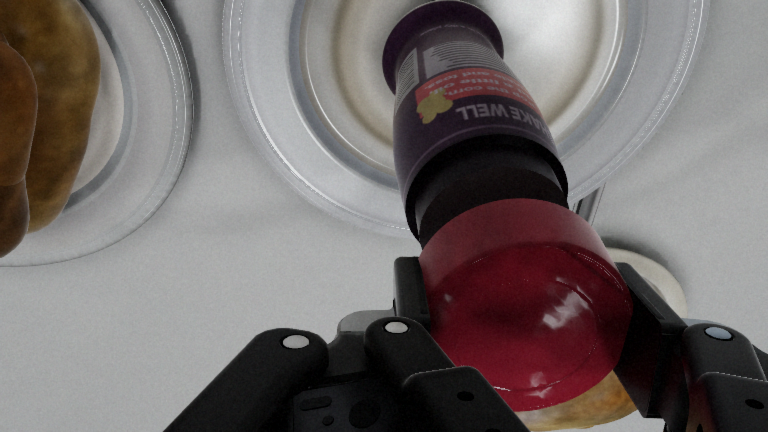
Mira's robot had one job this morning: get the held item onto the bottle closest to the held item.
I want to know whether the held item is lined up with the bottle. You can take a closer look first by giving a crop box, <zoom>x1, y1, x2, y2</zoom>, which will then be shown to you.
<zoom>330, 142, 620, 432</zoom>
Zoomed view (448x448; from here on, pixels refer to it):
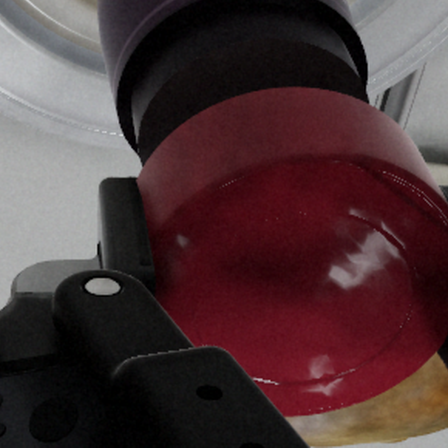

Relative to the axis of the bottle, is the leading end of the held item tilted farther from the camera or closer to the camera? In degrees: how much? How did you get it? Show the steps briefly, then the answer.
Leading end at (277, 218)
20 mm back along its center line: (301, 298)
If it were straight, that would be at (306, 313)
The difference has a component of 14.7 px closer to the camera
At about 4.26 px/mm, that's 14.7 / 4.26 = 3.5 mm
Its rear end leans asin(3.5 / 20) = 10° that way, so its leading end points farther from the camera
So: farther, 10°

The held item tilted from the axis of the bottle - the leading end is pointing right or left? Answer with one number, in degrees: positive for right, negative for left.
0

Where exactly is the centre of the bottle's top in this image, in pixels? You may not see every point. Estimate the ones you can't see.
(254, 134)

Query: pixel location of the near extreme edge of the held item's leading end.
(239, 93)

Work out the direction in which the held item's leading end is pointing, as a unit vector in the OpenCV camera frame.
[-0.01, -0.50, 0.87]

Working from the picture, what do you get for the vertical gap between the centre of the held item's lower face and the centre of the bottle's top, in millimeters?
20.9 mm

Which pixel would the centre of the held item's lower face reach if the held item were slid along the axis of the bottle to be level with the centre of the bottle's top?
(252, 135)

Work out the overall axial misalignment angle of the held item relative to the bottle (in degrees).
10°
